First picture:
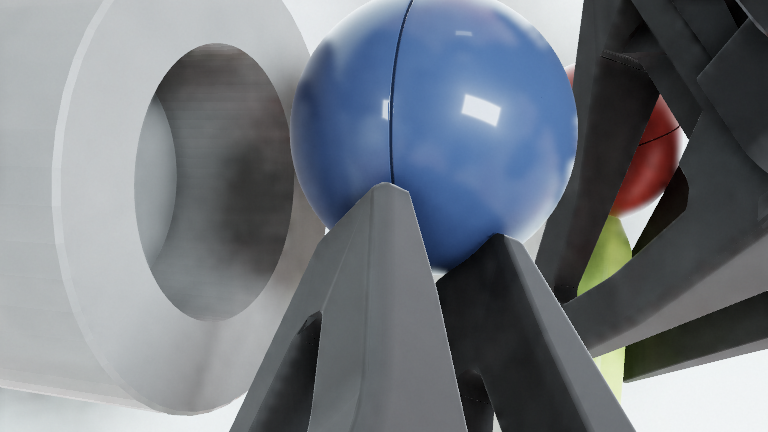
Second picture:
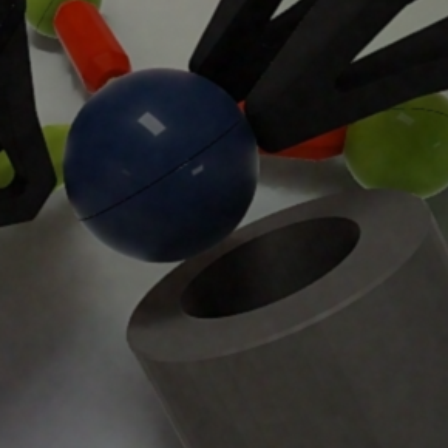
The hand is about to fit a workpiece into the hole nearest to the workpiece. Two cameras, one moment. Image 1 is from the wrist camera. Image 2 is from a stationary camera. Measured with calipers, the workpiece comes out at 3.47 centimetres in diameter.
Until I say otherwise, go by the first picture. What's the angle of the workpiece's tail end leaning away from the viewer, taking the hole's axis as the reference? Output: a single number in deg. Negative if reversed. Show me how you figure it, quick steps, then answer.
If it were straight, the workpiece would be seen about 61° from end-on
It's seen about 67° from end-on
Its tail end leans 67 - 61 = 6° away from the viewer, so its leading end points toward the viewer
Answer: 6
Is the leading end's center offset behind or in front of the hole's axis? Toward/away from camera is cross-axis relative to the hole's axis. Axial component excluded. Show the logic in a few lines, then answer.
The first picture: leading end at [301, 132], hole at [224, 183]
The second picture: leading end at [211, 246], hole at [266, 264]
Let g be the gap along the axis, d the offset away from the first picture's camera, and s the offset downward in the first picture
s ≈ -6.7 mm
In the first picture it looks 9.4 mm out along the axis: 0.83 g + 0.56 d + 0.02 s = 9.4
In the second picture it looks -7.3 mm across the axis (right is positive): -0.82 d + 0.58 s = -7.3
Solving: g = 8.7 mm, d = 4.2 mm
Answer: behind
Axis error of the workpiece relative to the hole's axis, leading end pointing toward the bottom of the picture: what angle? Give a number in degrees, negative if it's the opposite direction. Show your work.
Leading end at [301, 132]
30 mm back along its center line: [536, 132]
If it were straight, that would be at [530, 134]
The difference has a component of 2.9 px toward the top of the picture
At about 8.63 px/mm, that's 2.9 / 8.63 = 0.3 mm
Its tail end leans asin(0.3 / 30) = 1° that way, so its leading end points toward the bottom of the picture
Answer: 1
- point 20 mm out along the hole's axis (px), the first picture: [366, 188]
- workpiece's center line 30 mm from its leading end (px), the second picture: [121, 106]
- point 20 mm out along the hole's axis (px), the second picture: [218, 170]
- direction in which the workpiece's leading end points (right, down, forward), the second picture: [0.55, 0.83, 0.07]
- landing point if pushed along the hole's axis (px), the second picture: [232, 287]
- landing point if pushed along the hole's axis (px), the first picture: [243, 132]
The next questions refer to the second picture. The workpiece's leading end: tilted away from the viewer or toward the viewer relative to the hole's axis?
toward
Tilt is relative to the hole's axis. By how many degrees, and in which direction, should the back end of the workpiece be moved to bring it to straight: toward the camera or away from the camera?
3°, toward the camera
